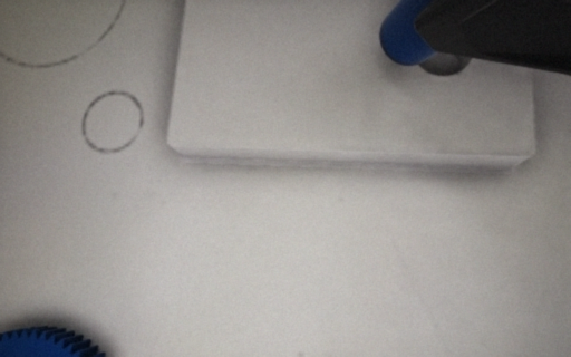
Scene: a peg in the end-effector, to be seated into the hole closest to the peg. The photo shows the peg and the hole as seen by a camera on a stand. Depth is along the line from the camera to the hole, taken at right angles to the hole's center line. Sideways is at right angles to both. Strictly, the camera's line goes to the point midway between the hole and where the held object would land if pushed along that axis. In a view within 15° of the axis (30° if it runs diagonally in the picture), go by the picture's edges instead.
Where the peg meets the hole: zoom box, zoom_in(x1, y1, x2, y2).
zoom_in(310, 0, 540, 230)
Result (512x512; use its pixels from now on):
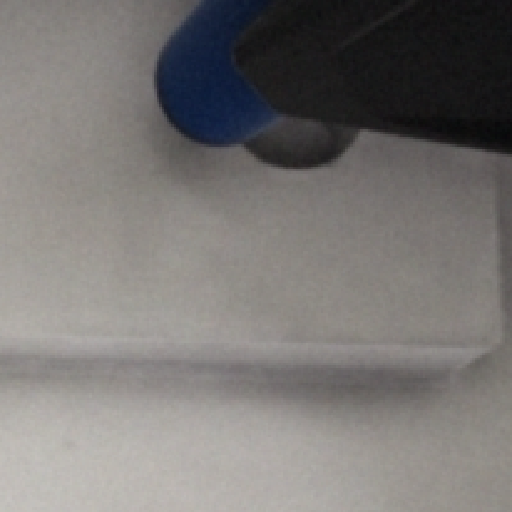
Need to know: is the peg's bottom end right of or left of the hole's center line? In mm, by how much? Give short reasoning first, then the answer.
Lower end at (217, 82), hole at (296, 108)
Gap along the axis ≈ 10.6 mm
Pushed straight in, it lands at (206, 125)
Its miss has a component of 79.6 px left
Scale that way ≈ 7.77 px/mm
Offset = 79.6 / 7.77 = 10.2 mm
=> Left, 10.2 mm
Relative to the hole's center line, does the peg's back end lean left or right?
Right
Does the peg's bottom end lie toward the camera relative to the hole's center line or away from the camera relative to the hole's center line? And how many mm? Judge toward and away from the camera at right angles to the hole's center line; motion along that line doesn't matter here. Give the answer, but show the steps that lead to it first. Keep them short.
Lower end at (217, 82), hole at (296, 108)
Gap along the axis ≈ 10.6 mm
Pushed straight in, it lands at (206, 125)
Its miss has a component of 39.4 px toward the camera
Scale that way ≈ 7.01 px/mm
Offset = 39.4 / 7.01 = 5.6 mm
=> Toward, 5.6 mm
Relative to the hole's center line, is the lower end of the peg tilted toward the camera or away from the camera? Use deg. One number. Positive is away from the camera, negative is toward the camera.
8
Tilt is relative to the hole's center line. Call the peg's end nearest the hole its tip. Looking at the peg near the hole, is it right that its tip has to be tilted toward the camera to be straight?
Yes
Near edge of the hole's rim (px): (277, 165)
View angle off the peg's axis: 27 degrees
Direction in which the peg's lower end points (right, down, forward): [-0.09, 0.00, 1.00]
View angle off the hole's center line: 31 degrees
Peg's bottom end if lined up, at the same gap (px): (315, 63)
